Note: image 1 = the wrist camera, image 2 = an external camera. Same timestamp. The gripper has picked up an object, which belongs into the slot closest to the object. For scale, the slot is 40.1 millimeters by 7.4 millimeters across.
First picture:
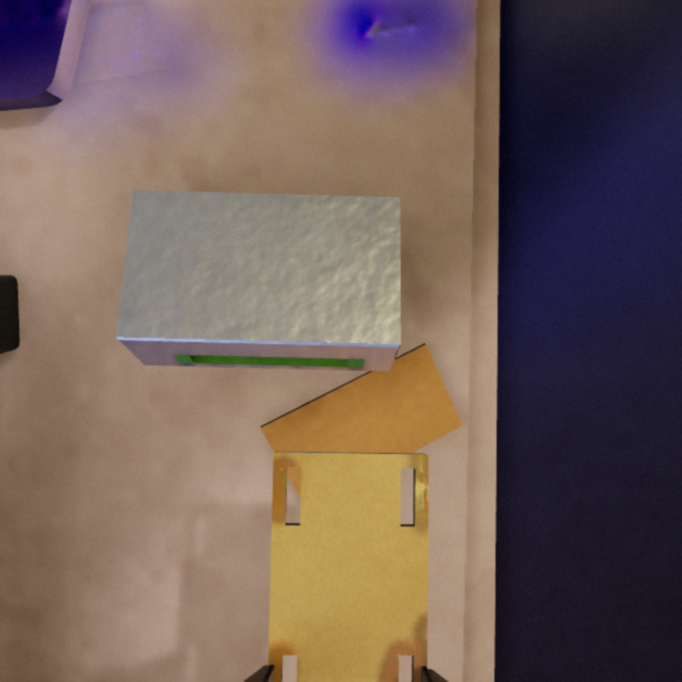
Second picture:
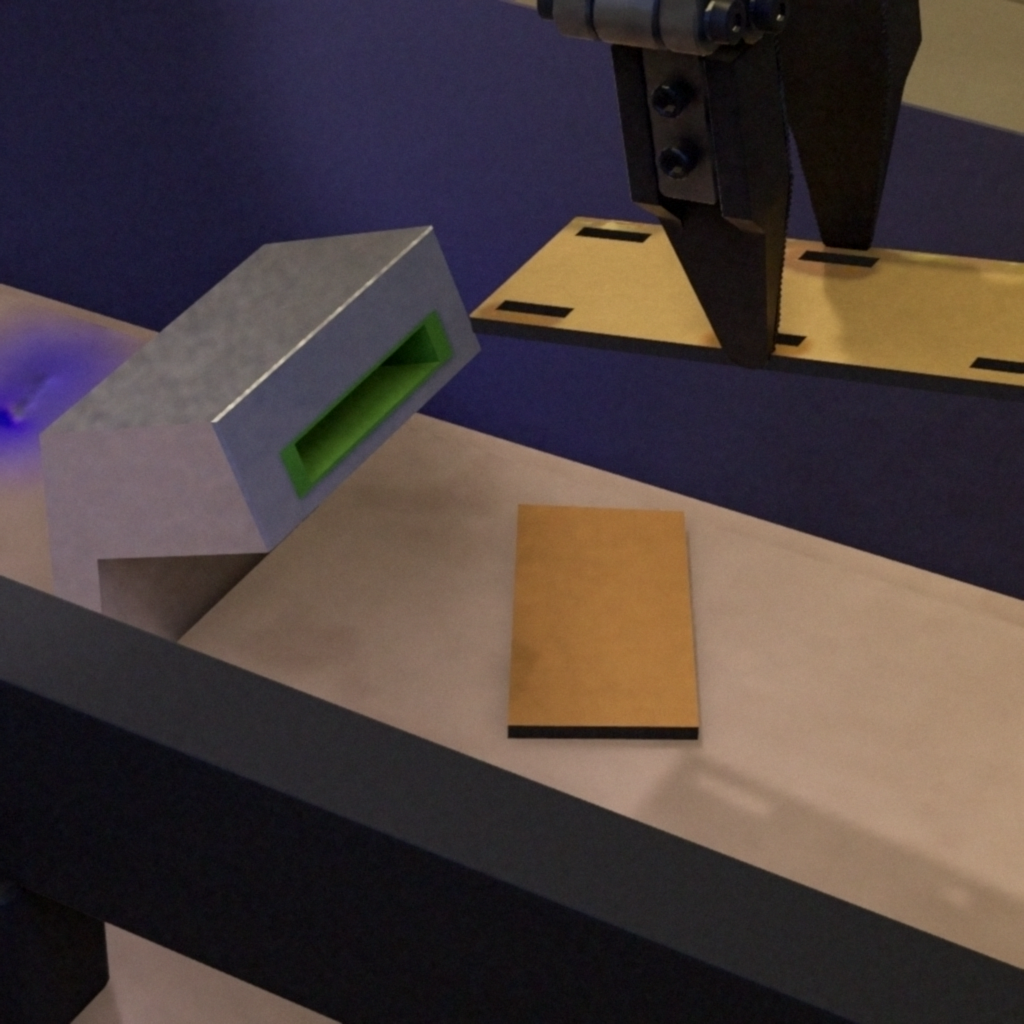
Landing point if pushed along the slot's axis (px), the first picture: (352, 352)
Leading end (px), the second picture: (525, 273)
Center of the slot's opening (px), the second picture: (369, 401)
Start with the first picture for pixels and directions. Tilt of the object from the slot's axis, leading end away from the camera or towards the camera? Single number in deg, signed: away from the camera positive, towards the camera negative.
-12
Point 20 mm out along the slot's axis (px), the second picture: (463, 395)
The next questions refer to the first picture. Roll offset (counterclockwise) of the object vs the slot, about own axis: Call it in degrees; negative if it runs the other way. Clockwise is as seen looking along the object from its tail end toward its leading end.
-1
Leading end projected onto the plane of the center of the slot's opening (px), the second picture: (411, 284)
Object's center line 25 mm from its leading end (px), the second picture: (657, 288)
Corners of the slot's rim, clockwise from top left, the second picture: (294, 444), (424, 323), (439, 361), (311, 483)
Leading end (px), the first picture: (351, 452)
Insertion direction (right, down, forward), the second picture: [-0.79, 0.04, 0.61]
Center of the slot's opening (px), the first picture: (270, 361)
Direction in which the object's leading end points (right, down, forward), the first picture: [0.02, -1.00, 0.08]
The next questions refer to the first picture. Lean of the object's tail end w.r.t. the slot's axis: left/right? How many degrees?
1 deg right
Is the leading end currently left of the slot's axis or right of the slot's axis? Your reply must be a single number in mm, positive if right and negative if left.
20.4
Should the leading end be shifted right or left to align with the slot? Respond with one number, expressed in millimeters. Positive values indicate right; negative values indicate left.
-20.4
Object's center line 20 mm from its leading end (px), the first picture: (349, 540)
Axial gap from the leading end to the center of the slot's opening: 24.2 mm
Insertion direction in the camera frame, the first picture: [0.02, -0.96, 0.28]
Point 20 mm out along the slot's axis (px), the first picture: (266, 439)
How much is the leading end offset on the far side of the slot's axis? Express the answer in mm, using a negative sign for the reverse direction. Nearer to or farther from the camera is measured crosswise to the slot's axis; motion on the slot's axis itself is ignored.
-11.5
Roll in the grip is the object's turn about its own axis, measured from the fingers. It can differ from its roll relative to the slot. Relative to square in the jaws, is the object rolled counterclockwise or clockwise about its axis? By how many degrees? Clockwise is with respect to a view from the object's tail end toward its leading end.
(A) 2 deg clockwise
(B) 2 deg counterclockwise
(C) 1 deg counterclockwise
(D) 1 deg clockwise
A
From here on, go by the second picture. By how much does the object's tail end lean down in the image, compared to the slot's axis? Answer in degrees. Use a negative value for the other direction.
10
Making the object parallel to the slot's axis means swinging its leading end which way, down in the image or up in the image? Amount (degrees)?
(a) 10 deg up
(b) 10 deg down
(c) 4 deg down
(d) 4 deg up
b
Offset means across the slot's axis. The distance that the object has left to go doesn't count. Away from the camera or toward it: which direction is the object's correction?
Toward the camera.
